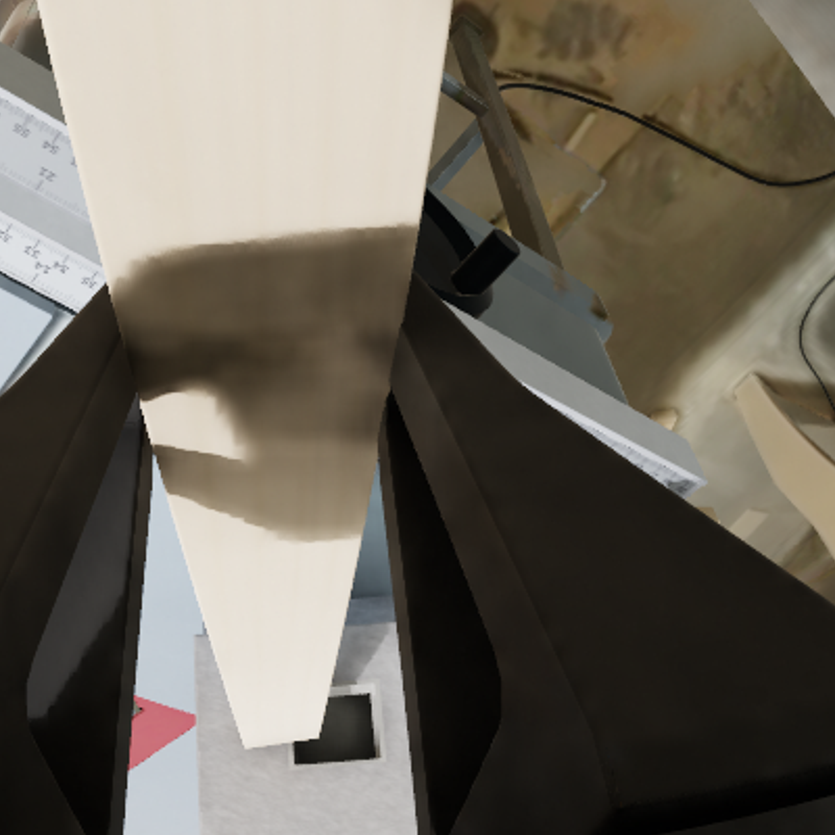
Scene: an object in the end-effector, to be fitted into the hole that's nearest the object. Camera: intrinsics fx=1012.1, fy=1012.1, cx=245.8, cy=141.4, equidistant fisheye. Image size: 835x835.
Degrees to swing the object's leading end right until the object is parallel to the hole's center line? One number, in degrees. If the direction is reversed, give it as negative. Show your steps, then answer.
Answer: Leading end at [276, 711]
50 mm back along its center line: [275, 686]
If it were straight, that would be at [273, 689]
The difference has a component of 1.8 px right
At about 3.29 px/mm, that's 1.8 / 3.29 = 0.5 mm
Its tail end leans asin(0.5 / 50) = 1° that way, so its leading end points left
=> 1

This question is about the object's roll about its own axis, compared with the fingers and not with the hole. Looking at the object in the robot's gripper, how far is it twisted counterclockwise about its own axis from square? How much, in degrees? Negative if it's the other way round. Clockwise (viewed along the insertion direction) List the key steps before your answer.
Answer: Across its leading end, its midline runs from [239, 716] to [313, 705]
Square in the fingers, that would run from [239, 712] to [313, 710]
So it's rolled about 8° counterclockwise
=> 8

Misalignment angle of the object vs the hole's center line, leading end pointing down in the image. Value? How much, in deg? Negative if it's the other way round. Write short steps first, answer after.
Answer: Leading end at [276, 711]
50 mm back along its center line: [275, 686]
If it were straight, that would be at [273, 689]
The difference has a component of 2.9 px up in the image
At about 3.1 px/mm, that's 2.9 / 3.1 = 0.9 mm
Its tail end leans asin(0.9 / 50) = 1° that way, so its leading end points down in the image
=> 1

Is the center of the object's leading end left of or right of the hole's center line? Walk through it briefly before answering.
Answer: Leading end at [276, 711], hole at [334, 724]
Gap along the axis ≈ 0.4 mm
Pushed straight in, it lands at [276, 711]
Its miss has a component of 58.1 px left
Scale that way ≈ 2.87 px/mm
Offset = 58.1 / 2.87 = 20.2 mm
=> left

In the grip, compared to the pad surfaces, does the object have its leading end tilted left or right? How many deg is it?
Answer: 0 deg

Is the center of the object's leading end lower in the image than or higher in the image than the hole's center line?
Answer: higher

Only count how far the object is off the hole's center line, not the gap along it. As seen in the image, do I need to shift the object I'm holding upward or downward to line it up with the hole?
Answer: downward

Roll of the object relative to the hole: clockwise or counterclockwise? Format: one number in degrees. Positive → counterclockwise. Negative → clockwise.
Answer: 6

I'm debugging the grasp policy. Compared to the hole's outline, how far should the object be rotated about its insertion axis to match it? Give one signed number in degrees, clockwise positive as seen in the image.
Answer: 6°

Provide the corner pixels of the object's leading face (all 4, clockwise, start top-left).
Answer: [234, 685], [307, 674], [319, 737], [244, 748]

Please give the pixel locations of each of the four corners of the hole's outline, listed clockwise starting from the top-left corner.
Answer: [289, 689], [374, 683], [381, 758], [294, 765]

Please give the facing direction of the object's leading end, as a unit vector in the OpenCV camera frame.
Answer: [0.04, 0.66, 0.75]
